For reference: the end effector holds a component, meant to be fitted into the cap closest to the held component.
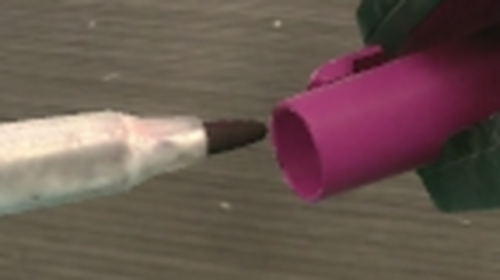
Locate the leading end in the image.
[266, 129]
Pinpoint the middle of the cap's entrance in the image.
[295, 153]
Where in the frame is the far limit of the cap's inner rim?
[278, 158]
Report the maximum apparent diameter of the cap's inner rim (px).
90
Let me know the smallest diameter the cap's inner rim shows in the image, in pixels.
38
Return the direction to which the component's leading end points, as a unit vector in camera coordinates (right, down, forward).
[0.93, -0.13, 0.34]
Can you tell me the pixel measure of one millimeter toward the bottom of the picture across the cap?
10.0
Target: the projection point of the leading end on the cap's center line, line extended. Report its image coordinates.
[283, 157]
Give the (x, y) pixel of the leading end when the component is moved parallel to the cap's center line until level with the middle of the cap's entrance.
[279, 125]
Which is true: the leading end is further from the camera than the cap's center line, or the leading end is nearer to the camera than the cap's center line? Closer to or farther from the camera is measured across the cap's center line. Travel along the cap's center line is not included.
Further
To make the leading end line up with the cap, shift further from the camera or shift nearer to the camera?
Nearer
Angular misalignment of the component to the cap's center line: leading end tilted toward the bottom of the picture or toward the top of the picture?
Down
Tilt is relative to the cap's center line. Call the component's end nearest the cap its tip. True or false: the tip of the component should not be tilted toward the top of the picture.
False
